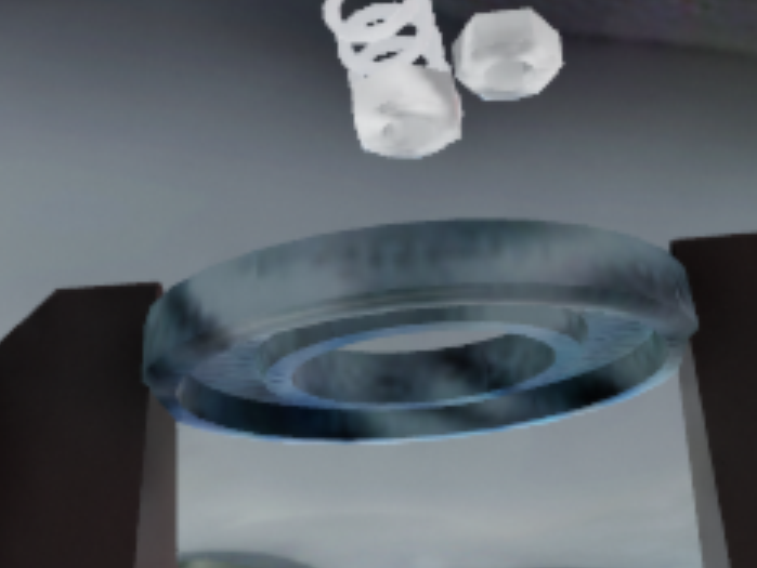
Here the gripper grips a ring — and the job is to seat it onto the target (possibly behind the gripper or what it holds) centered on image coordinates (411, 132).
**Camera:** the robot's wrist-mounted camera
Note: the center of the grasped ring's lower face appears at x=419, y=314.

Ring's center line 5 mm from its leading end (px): x=424, y=369
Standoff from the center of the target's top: 17.2 mm
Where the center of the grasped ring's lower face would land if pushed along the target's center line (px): x=406, y=147
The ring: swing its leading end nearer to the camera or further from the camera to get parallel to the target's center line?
Further
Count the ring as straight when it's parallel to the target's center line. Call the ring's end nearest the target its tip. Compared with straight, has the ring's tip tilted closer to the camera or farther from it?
Closer to the camera.
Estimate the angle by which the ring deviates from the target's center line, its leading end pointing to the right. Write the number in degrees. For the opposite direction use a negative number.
-1
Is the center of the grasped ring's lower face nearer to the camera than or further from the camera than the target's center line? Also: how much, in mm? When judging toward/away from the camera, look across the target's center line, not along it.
2.4 mm further
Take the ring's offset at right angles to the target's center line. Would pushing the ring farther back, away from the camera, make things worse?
Yes
